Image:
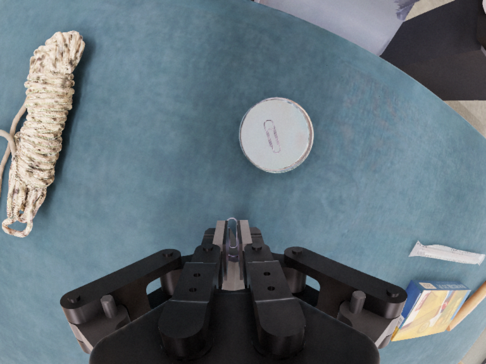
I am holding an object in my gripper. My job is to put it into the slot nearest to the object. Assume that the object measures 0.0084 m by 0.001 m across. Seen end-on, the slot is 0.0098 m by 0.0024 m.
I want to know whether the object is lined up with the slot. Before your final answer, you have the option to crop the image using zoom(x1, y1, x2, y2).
zoom(180, 190, 280, 290)
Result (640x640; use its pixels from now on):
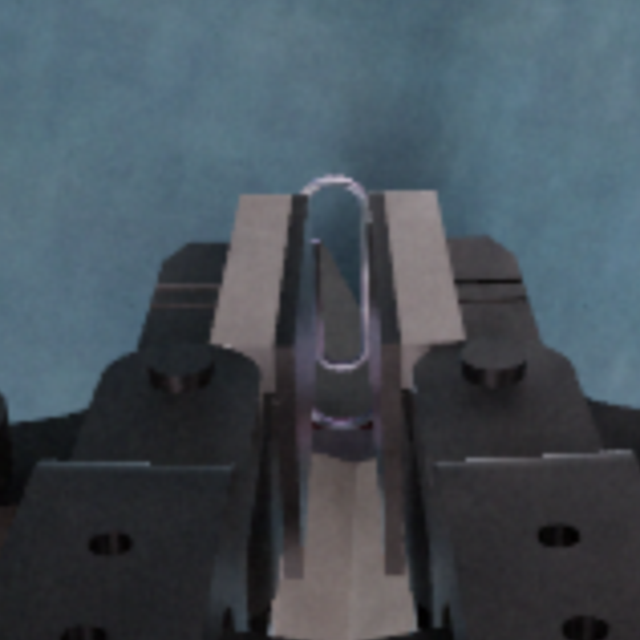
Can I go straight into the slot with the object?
Not yet. Swing the object's tail end 4 degrees right, pivoting on its leading end. Shift the object 1.5 mm away from the camera. Then slide it straight in.
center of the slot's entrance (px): (349, 423)
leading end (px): (344, 429)
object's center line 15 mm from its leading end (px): (340, 301)
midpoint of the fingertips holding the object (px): (340, 311)
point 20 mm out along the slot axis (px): (358, 252)
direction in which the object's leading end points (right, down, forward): [0.02, 0.98, 0.20]
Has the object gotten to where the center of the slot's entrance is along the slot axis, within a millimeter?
yes
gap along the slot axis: 0.1 mm
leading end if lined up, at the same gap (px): (349, 422)
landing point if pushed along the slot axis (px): (344, 430)
